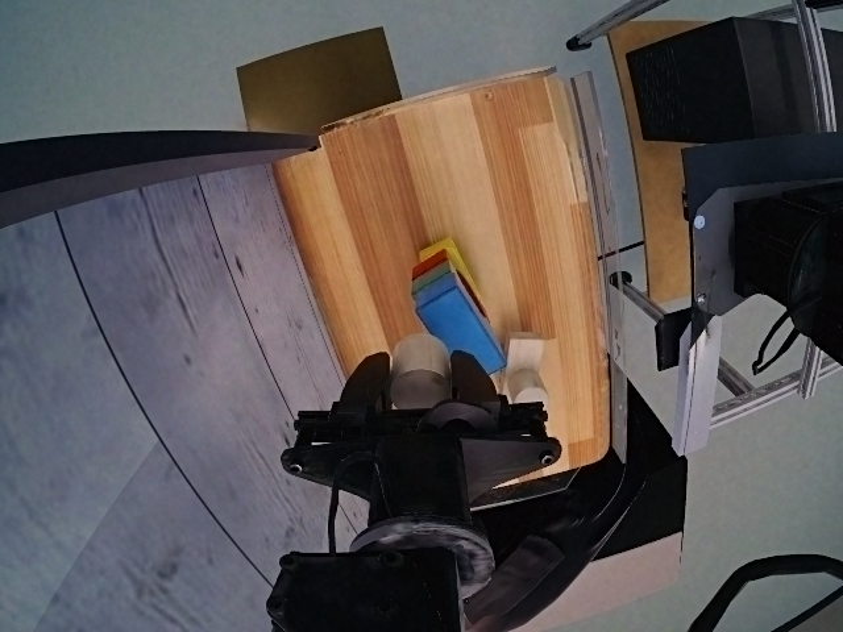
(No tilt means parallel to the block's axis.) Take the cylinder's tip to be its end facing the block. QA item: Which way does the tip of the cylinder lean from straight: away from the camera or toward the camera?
The tip leans 6° toward the camera.
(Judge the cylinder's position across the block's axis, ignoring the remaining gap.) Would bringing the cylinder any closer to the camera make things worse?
Yes
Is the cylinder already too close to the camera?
Yes
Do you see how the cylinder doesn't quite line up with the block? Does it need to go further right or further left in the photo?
It needs to go further right.
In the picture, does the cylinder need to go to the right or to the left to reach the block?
It needs to go to the right.
